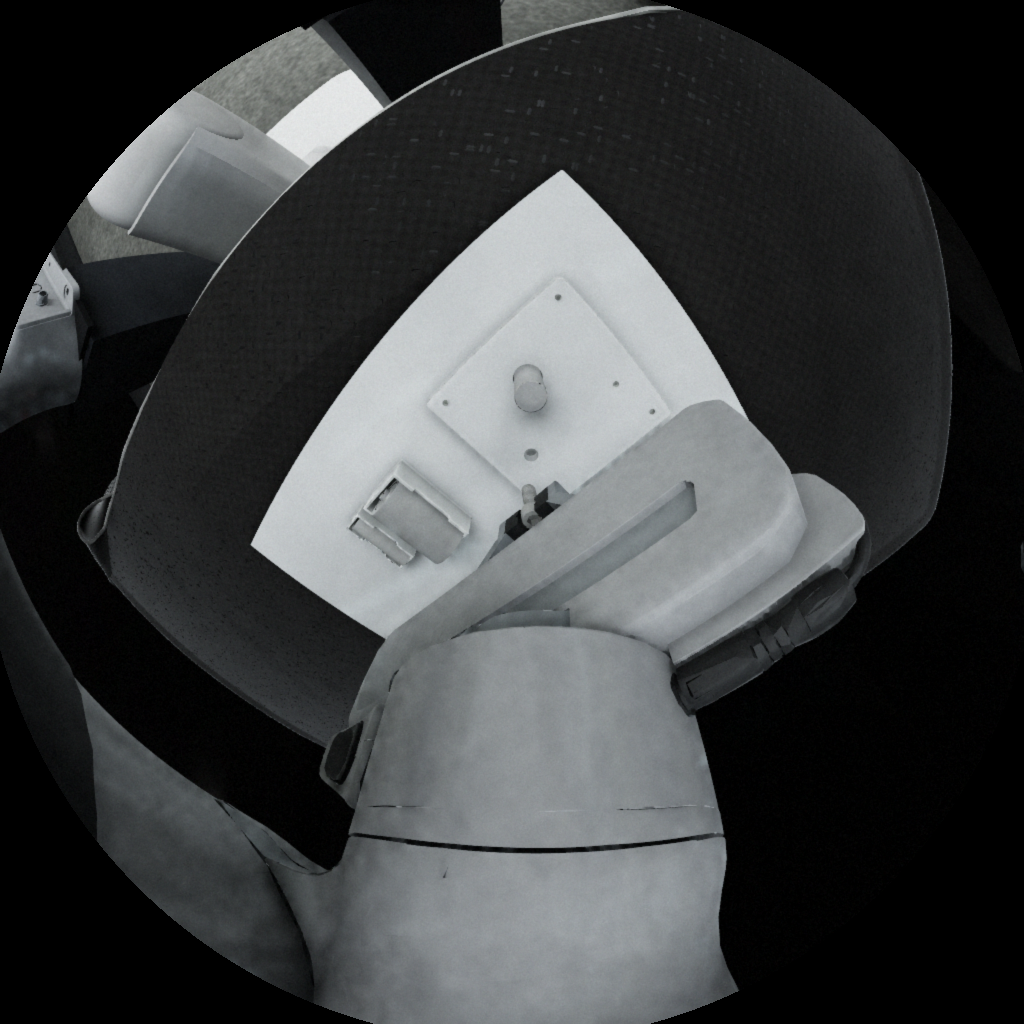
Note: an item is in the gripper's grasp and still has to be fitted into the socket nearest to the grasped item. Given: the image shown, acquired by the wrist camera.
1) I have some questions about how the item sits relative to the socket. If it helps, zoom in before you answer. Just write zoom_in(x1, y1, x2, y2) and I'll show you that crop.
zoom_in(470, 420, 590, 540)
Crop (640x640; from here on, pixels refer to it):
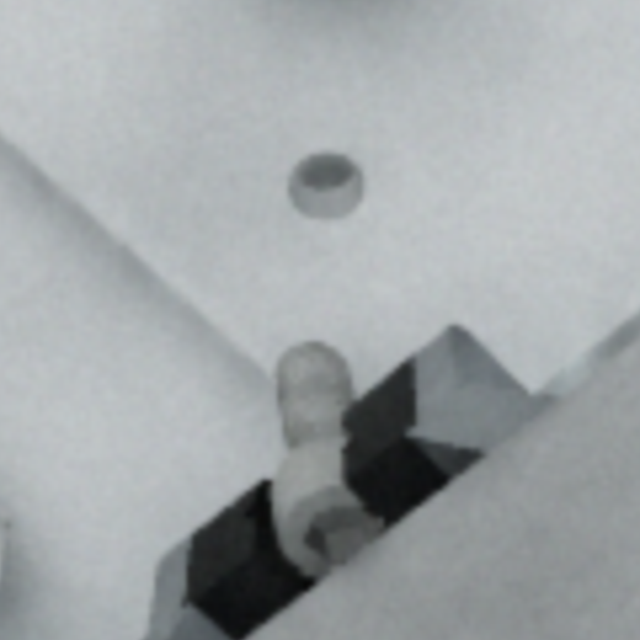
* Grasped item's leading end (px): (311, 372)
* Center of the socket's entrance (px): (326, 187)
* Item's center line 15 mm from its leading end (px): (327, 453)
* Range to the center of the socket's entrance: 23.3 cm
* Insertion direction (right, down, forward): [0.00, -0.55, 0.84]
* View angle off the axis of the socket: 25°
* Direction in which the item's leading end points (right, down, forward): [-0.07, -0.61, 0.79]
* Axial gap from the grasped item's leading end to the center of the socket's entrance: 27.5 mm
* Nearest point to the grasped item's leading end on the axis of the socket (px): (337, 294)
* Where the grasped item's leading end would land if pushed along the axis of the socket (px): (303, 259)
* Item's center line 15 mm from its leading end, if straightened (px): (316, 444)
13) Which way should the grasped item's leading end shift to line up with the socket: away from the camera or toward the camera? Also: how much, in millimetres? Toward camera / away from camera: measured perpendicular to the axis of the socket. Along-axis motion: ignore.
Toward, 9.3 mm
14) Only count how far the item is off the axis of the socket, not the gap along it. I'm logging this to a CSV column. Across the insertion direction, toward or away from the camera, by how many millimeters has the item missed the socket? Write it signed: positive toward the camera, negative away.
-9.3
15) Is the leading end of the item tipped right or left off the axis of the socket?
Left
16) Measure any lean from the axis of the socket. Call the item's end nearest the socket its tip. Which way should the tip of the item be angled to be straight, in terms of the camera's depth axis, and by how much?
Away from the camera, 5°
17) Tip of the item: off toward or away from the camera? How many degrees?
Toward, 5°
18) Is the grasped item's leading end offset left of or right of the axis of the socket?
Left
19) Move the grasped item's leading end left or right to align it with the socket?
Right
